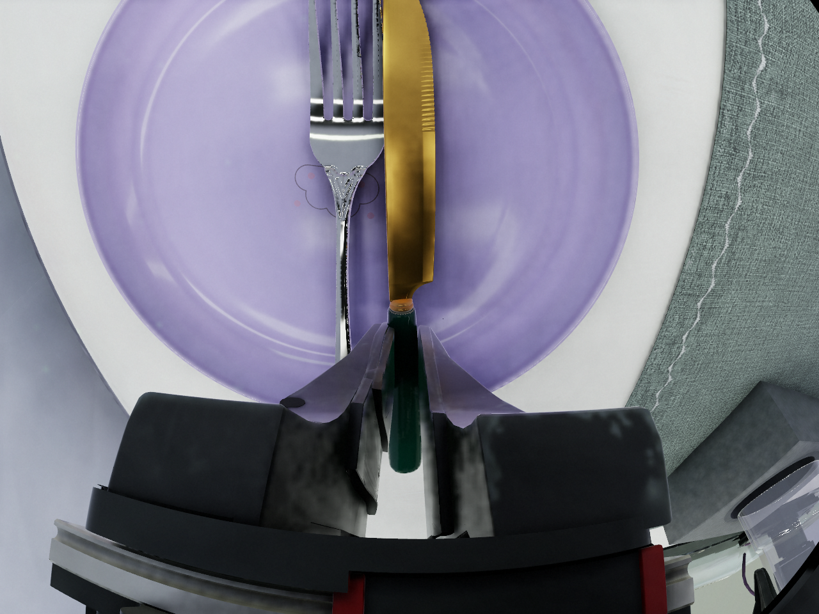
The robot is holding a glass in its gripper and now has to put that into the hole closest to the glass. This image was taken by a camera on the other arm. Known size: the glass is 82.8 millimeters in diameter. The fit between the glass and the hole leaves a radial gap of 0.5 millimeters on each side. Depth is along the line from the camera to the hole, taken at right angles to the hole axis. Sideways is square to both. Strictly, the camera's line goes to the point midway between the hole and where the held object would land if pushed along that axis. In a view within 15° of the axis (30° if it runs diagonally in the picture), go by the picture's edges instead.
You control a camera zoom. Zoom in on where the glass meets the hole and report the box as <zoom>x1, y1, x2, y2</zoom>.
<zoom>669, 420, 819, 570</zoom>
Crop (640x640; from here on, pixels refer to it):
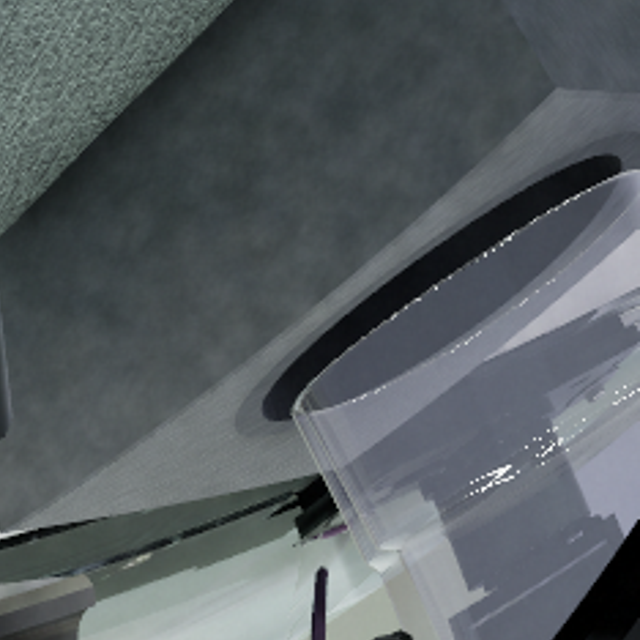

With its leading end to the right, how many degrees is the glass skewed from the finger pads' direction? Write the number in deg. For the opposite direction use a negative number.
-1.2
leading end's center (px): [474, 300]

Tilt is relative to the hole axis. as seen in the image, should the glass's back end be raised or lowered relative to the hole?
it should be raised.

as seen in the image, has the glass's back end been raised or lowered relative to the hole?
it's been lowered.
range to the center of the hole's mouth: 37.0 cm
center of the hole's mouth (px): [447, 298]
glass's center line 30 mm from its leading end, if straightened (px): [535, 432]
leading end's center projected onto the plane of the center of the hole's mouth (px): [467, 286]
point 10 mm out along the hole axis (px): [467, 341]

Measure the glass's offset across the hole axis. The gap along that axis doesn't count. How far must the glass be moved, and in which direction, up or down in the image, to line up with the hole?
4.5 mm down

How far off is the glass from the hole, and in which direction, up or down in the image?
4.5 mm up

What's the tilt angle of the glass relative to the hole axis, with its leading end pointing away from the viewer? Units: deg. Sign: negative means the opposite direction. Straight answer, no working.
-2.7

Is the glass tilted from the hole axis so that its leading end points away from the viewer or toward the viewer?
toward

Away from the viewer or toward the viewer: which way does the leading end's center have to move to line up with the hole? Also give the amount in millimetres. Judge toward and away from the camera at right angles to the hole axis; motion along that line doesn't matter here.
Can't tell exactly from this view: somewhere between 8.0 mm toward and 3.0 mm away. A closer look or another angle would help.
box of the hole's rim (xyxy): [261, 154, 621, 420]
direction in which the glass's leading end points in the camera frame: [0.01, -0.62, 0.78]
